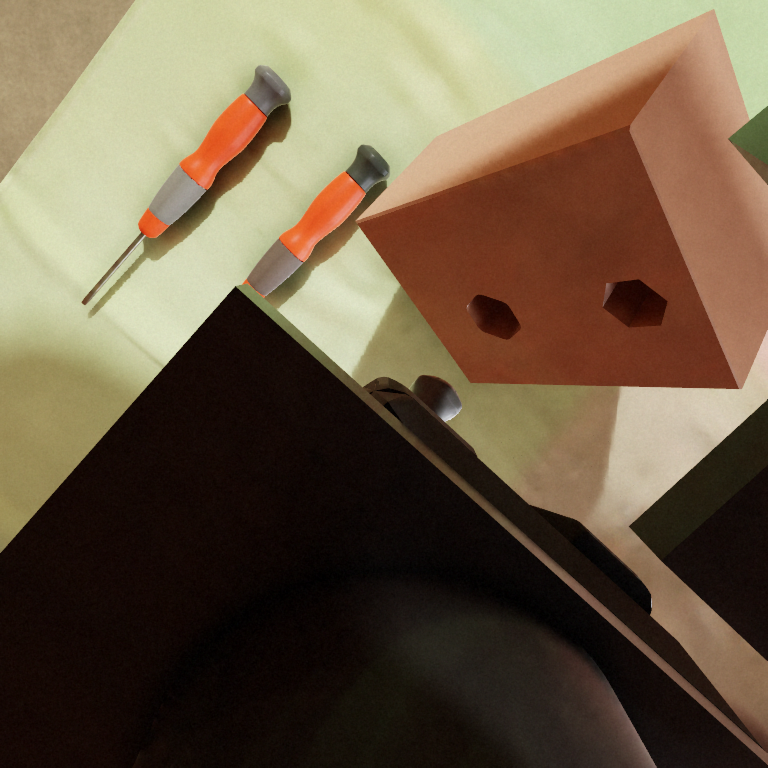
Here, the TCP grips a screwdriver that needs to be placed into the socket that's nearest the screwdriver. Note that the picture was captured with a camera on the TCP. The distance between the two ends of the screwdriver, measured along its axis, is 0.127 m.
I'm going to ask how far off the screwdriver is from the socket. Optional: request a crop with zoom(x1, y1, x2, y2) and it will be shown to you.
zoom(400, 260, 580, 440)
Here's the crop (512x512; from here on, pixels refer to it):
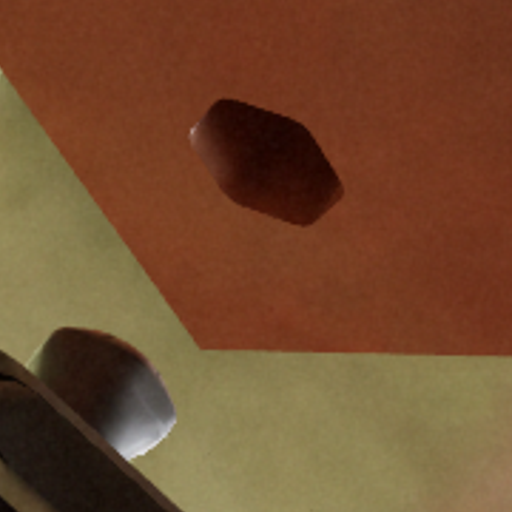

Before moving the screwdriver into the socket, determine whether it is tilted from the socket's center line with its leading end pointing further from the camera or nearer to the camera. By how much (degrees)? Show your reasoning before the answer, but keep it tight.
Leading end at [118, 366]
10 mm back along its center line: [69, 435]
If it were straight, that would be at [68, 435]
The difference has a component of 0.3 px nearer to the camera
At about 3.99 px/mm, that's 0.3 / 3.99 = 0.1 mm
Its rear end leans asin(0.1 / 10) = 1° that way, so its leading end points further from the camera
So: further, 1°

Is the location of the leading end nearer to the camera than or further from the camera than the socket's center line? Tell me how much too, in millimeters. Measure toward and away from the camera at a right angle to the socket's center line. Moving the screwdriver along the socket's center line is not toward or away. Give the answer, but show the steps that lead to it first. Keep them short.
Leading end at [118, 366], socket at [264, 163]
Gap along the axis ≈ 28.1 mm
Pushed straight in, it lands at [247, 186]
Its miss has a component of 28.9 px further from the camera
Scale that way ≈ 5.26 px/mm
Offset = 28.9 / 5.26 = 5.5 mm
So: further, 5.5 mm
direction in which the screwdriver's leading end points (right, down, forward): [0.55, -0.72, 0.42]
